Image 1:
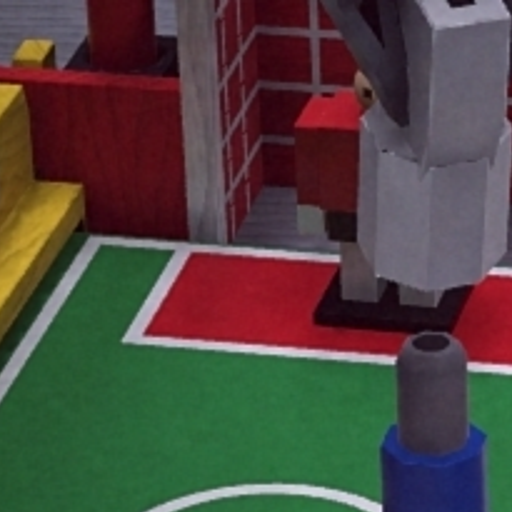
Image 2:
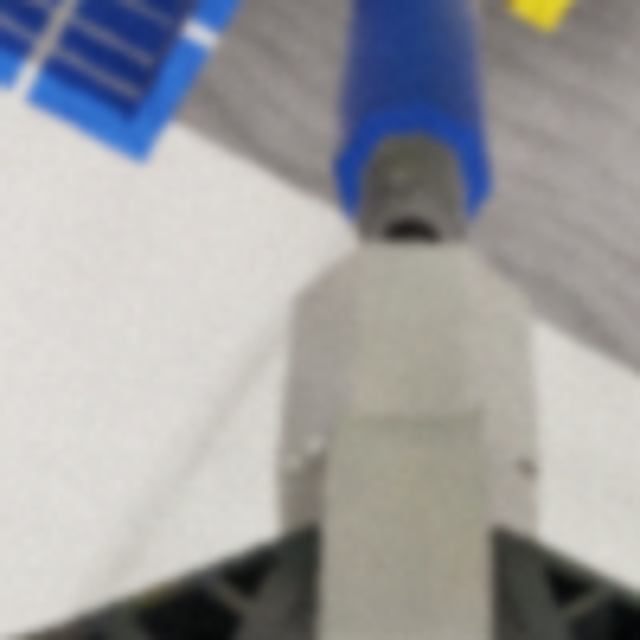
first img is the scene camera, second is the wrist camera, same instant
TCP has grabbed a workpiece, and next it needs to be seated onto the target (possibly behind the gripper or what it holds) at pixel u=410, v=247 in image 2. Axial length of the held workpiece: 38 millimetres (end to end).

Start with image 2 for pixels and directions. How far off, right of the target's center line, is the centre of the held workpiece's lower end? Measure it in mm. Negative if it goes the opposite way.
0.1
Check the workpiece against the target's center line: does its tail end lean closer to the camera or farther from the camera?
farther
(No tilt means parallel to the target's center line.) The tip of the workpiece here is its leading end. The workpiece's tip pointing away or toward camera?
toward
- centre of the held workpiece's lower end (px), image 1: (431, 248)
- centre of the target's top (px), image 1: (431, 342)
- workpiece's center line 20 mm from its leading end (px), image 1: (437, 106)
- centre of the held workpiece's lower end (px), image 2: (411, 335)
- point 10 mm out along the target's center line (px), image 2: (409, 308)
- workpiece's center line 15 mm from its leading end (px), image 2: (408, 484)
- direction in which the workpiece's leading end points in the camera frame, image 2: [0.00, -0.59, 0.81]
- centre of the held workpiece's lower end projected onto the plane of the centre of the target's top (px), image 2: (412, 256)
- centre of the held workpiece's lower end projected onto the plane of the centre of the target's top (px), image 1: (434, 345)
